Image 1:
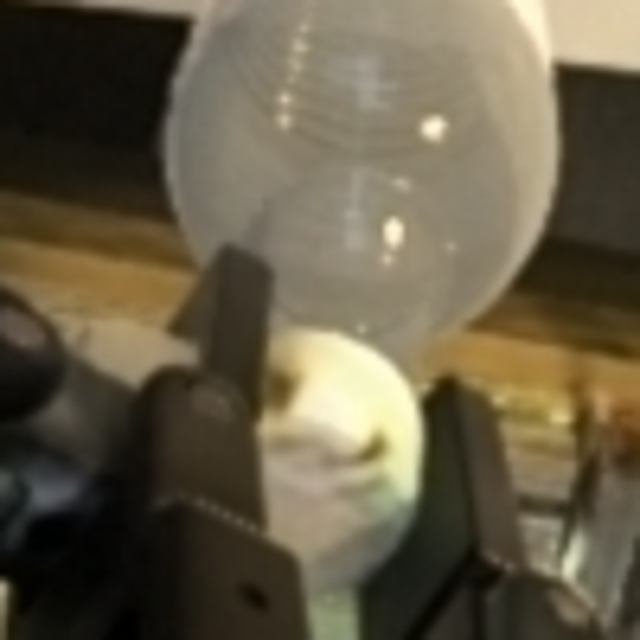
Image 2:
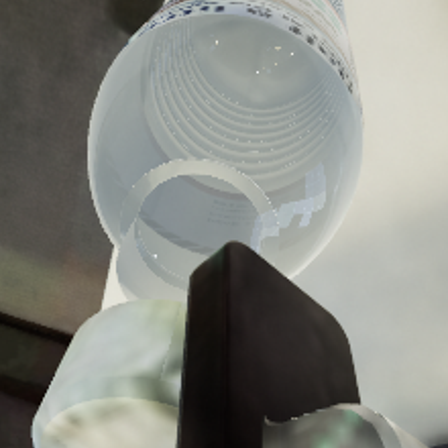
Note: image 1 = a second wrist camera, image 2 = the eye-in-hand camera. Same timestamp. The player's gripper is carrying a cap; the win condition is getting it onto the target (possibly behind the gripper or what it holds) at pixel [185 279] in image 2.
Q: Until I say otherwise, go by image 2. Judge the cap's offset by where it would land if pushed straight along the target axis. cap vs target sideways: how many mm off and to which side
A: 2.2 mm, right
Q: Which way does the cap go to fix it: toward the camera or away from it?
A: Away from the camera, 2.7 mm.
